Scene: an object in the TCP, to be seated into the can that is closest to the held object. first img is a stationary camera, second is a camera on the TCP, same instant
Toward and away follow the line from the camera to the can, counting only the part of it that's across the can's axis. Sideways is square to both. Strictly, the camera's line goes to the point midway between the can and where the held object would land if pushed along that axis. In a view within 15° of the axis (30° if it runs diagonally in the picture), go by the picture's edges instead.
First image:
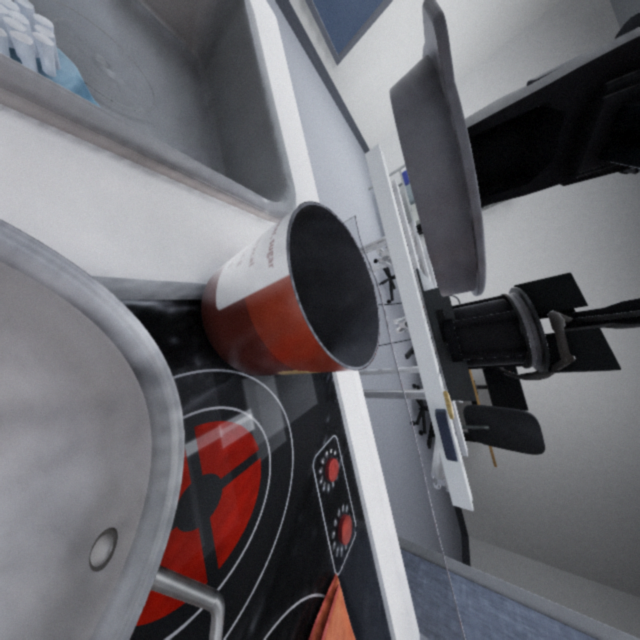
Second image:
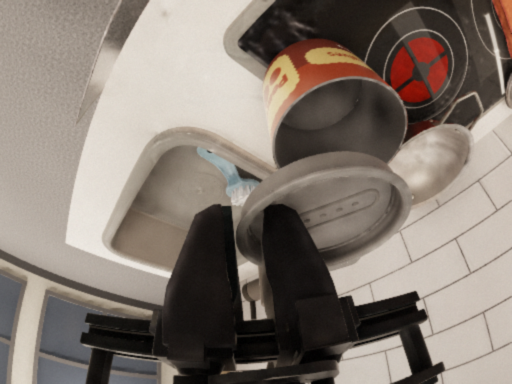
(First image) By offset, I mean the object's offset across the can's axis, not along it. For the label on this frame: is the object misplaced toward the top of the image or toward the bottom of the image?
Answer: Top

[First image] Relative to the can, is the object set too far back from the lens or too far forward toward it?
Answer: Too far back from the lens, 11.3 mm.

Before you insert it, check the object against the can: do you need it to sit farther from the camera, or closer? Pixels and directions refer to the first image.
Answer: Closer

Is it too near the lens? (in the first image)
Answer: No
